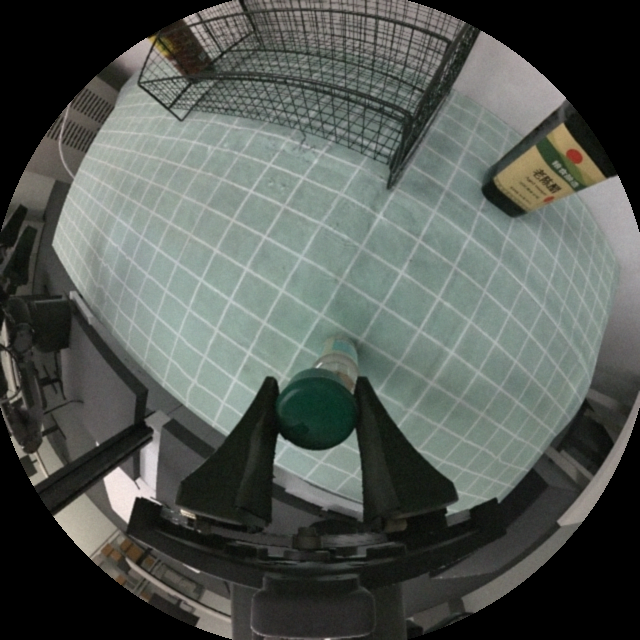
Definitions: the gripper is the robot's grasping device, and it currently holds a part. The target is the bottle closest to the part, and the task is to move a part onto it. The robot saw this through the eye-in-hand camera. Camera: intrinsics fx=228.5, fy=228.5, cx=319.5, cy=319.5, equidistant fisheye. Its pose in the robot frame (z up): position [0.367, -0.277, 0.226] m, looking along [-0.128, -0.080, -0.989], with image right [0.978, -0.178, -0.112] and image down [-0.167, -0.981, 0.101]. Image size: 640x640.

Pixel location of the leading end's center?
[316, 397]
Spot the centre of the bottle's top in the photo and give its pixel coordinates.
[333, 392]
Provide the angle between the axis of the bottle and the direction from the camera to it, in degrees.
24
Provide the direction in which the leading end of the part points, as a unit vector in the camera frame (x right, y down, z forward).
[0.02, -0.09, 1.00]
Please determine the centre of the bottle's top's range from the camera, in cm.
14.0 cm
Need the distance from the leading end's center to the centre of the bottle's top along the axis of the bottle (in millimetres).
19.9
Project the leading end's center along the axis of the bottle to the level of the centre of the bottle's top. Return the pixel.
[320, 383]
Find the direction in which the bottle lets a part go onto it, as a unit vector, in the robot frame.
[0.00, 0.00, -1.00]
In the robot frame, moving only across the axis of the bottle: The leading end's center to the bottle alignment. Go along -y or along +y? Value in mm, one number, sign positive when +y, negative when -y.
-7.0
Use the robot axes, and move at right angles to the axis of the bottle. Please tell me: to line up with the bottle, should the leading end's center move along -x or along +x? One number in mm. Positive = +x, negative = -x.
6.3
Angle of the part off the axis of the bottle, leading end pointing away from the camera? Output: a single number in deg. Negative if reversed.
1
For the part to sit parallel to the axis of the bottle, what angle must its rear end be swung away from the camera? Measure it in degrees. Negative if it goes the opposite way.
1
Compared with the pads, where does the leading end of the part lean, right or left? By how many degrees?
1° right
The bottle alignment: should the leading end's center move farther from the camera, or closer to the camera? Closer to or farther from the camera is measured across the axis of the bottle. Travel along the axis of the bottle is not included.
farther
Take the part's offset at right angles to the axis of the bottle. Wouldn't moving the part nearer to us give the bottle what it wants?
No
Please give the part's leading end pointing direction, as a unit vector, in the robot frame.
[-0.09, 0.01, -1.00]
